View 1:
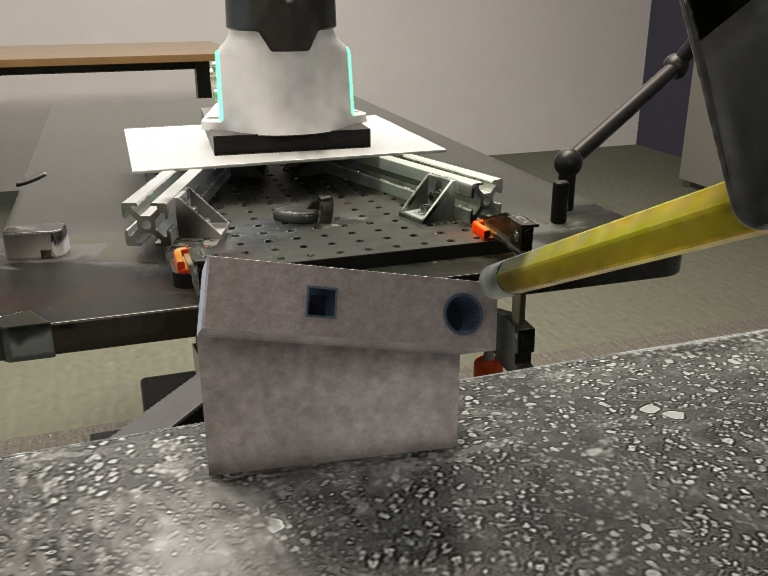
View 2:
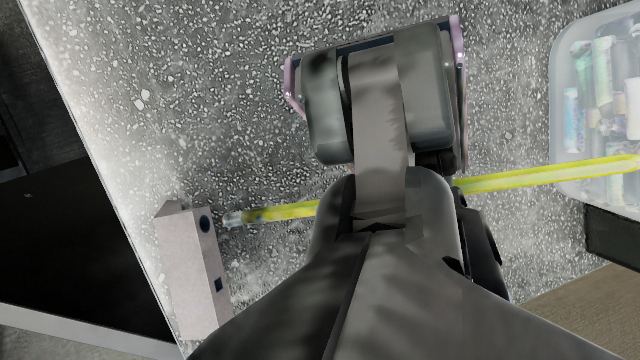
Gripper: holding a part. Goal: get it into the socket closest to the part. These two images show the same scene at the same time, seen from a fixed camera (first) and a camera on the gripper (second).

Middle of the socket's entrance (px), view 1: [463, 314]
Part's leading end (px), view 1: [491, 282]
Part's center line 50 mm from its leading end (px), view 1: [604, 248]
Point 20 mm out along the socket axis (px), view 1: [496, 305]
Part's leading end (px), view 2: [225, 221]
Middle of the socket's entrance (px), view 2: [204, 224]
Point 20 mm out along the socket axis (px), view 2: [236, 218]
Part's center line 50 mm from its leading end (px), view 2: [316, 208]
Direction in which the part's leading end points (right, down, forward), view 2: [-0.95, 0.15, 0.26]
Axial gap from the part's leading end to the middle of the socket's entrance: 16.1 mm
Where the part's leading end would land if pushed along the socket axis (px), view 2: [198, 225]
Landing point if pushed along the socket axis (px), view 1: [465, 291]
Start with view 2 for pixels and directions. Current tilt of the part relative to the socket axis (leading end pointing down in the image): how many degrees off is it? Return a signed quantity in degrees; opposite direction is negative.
-1
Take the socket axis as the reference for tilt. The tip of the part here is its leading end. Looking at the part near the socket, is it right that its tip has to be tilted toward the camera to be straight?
No
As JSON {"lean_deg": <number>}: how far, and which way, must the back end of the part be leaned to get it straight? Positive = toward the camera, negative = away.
{"lean_deg": 2}
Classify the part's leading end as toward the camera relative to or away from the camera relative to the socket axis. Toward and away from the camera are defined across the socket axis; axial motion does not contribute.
Toward
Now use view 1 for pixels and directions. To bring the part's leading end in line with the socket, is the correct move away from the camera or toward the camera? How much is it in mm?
Toward, 2.2 mm
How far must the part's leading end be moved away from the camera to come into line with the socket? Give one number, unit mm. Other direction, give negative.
-2.2
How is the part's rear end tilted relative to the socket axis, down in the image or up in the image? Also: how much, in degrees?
Down, 1°
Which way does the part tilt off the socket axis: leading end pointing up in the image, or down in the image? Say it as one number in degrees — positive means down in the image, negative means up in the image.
-1
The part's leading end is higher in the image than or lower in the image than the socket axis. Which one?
Higher
